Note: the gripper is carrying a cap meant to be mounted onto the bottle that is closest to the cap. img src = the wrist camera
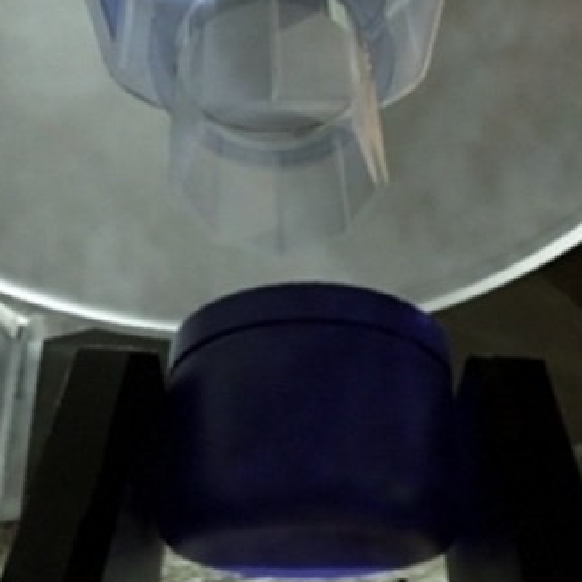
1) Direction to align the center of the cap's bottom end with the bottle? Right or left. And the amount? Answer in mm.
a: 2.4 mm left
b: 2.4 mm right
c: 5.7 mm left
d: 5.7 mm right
a
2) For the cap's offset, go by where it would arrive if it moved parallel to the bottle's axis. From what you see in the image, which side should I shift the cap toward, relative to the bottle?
The left
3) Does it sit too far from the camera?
Yes.
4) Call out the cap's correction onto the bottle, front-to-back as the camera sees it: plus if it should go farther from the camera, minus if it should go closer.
-6.3 mm
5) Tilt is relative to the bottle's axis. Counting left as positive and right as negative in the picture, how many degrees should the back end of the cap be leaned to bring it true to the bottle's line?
-3.4°
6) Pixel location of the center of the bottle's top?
(279, 189)
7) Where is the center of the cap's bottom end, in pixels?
(311, 365)
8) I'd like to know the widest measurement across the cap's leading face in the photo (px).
278 px
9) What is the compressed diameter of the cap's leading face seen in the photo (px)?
139 px
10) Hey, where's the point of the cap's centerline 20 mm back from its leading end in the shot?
(310, 536)
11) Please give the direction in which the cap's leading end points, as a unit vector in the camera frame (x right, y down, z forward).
[-0.01, -0.90, 0.43]
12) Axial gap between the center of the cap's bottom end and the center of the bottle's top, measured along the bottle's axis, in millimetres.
20.7 mm
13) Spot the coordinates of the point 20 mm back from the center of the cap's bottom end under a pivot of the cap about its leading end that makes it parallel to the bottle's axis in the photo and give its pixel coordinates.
(322, 536)
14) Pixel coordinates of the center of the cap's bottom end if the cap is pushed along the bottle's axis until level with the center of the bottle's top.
(301, 224)
